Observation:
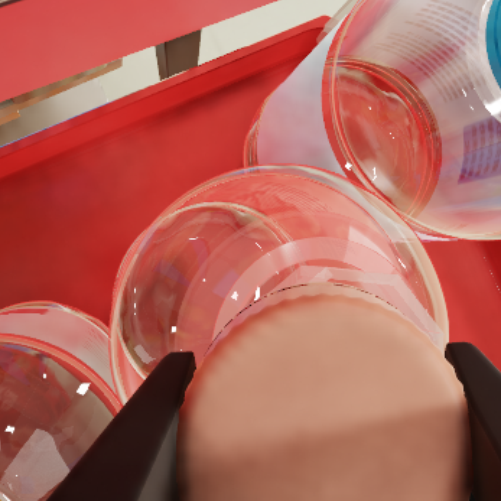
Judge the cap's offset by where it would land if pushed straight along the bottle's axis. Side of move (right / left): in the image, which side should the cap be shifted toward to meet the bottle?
Right
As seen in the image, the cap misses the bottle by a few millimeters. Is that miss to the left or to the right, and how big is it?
To the left, 5.6 mm
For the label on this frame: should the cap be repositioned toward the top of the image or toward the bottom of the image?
Top
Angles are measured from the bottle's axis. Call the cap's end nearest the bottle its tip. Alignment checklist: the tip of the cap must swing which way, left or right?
left
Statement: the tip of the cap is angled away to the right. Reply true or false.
true
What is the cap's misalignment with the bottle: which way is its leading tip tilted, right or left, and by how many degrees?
Right, 10 degrees
